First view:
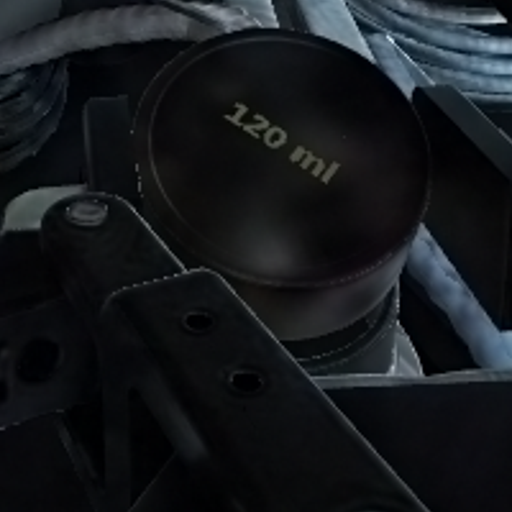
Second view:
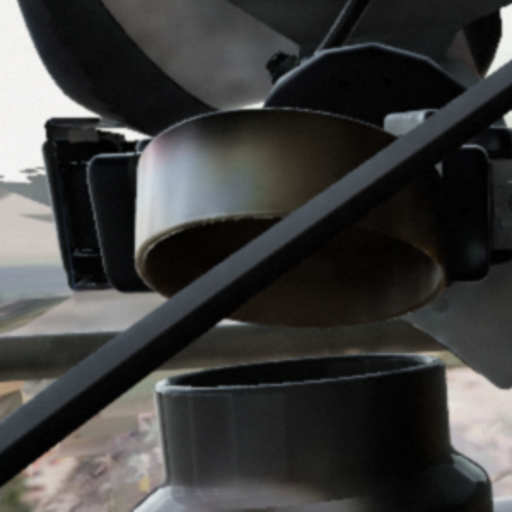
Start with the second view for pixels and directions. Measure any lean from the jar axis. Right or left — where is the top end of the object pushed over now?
It is pushed over to the right.
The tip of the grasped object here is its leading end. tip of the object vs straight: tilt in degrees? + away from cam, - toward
-21.8°
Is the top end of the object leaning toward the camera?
No
